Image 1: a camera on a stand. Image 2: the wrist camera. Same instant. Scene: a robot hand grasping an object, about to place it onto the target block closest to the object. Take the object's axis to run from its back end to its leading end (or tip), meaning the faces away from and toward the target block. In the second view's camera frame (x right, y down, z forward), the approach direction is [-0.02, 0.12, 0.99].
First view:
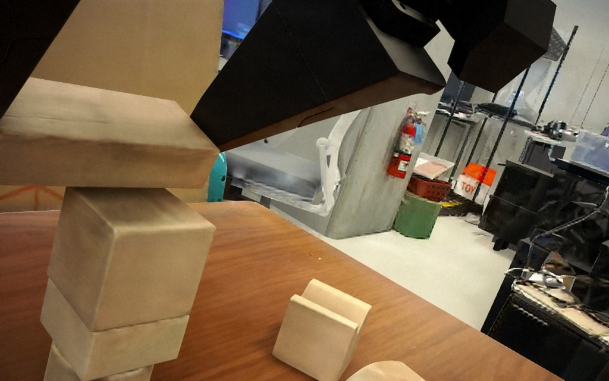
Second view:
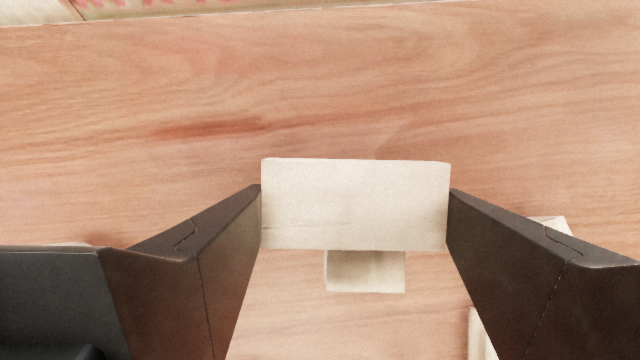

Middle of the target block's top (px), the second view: (366, 252)
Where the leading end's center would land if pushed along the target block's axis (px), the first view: (86, 176)
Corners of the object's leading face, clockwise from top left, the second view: (267, 157), (435, 160), (430, 239), (267, 236)

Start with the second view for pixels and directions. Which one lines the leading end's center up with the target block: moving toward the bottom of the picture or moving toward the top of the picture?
Down

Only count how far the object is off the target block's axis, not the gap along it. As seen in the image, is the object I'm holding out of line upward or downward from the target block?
upward

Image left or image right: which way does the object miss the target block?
Image left

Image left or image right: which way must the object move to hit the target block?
Image right
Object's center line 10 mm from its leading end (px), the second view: (353, 204)
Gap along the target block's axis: 5.8 mm

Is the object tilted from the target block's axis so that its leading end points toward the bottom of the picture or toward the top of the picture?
Up

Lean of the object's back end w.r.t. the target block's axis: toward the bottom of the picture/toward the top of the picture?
Down
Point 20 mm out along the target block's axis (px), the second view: (376, 259)
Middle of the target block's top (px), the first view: (142, 204)

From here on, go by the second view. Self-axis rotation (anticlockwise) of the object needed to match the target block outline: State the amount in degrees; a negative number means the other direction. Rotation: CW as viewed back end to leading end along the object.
-0.1
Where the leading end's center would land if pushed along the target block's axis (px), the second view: (348, 200)
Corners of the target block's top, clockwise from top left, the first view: (63, 181), (161, 184), (218, 227), (117, 231)
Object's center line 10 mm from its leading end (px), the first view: (101, 126)
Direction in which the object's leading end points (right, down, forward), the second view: [-0.01, -0.12, 0.99]
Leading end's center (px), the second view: (350, 199)
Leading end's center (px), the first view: (90, 156)
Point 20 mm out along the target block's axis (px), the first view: (160, 134)
